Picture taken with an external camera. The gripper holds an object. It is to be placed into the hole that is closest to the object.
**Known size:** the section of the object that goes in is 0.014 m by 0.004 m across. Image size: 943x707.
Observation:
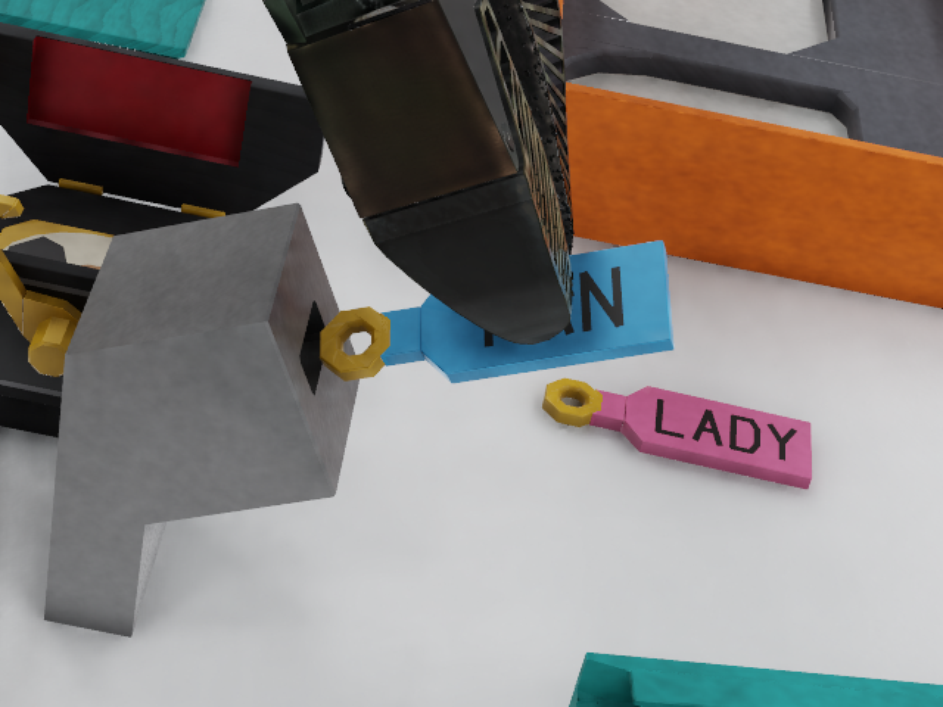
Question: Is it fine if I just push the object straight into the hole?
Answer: Not yet. Turn the object 22° clockwise, as seen from its rear end. Then guide it straight in.

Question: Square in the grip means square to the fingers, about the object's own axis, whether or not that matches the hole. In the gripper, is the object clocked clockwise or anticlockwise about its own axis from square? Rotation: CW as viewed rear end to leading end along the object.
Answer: Anticlockwise

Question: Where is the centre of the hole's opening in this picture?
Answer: (314, 347)

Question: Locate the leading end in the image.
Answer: (322, 349)

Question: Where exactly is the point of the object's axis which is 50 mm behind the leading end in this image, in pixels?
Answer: (578, 308)

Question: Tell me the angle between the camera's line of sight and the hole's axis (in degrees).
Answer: 73°

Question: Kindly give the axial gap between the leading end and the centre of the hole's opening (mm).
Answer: 1.5 mm

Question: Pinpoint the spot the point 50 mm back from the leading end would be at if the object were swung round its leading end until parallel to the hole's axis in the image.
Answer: (577, 307)
